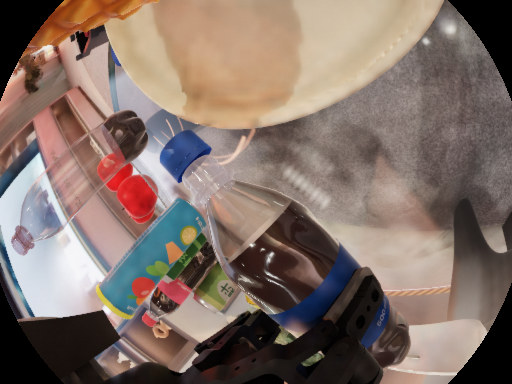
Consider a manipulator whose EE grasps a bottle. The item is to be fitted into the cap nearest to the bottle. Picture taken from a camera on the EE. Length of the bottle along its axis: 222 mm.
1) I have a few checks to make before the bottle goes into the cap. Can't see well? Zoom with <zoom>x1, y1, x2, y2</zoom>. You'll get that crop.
<zoom>140, 110, 290, 260</zoom>
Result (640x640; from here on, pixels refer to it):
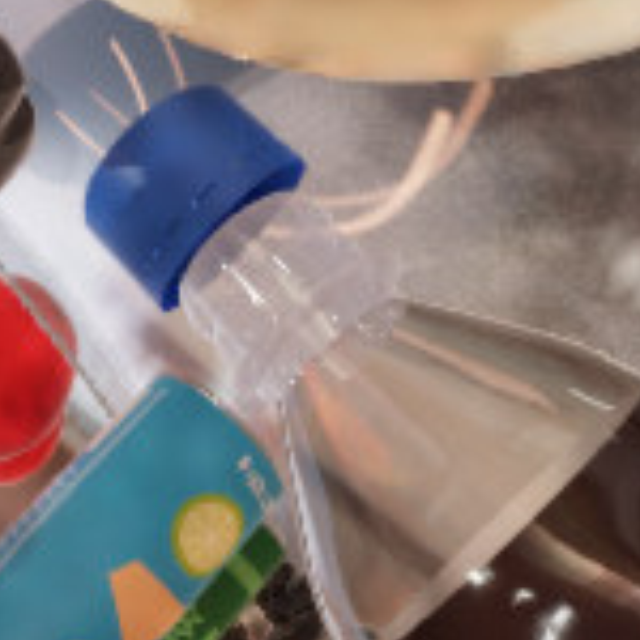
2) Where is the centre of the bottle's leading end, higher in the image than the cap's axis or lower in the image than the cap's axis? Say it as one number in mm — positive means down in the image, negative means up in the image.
1
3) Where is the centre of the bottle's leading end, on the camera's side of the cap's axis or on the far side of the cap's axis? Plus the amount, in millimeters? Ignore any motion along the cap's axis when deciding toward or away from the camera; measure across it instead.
Hard to tell from this view: probably between 6 mm to the camera's side and 6 mm to the far side. I'd look again from closer, or from another side.
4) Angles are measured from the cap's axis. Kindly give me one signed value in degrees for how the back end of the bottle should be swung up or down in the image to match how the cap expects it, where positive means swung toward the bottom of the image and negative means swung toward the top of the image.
-3°
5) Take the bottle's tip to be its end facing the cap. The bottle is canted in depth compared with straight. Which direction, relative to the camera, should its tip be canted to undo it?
Toward the camera
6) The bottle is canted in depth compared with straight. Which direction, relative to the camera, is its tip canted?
Away from the camera
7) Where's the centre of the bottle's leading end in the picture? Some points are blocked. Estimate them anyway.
(244, 252)
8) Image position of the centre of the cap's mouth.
(214, 218)
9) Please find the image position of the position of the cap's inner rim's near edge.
(197, 200)
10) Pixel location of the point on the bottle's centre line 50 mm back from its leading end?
(470, 495)
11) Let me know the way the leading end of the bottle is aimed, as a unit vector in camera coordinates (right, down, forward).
[-0.70, -0.71, 0.10]
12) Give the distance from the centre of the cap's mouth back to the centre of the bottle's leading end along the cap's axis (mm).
7 mm
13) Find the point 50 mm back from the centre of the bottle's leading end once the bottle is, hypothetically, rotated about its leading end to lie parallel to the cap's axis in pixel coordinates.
(478, 474)
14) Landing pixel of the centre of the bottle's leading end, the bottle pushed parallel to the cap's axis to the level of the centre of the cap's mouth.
(214, 223)
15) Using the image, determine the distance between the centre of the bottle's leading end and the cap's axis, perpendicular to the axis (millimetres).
3 mm
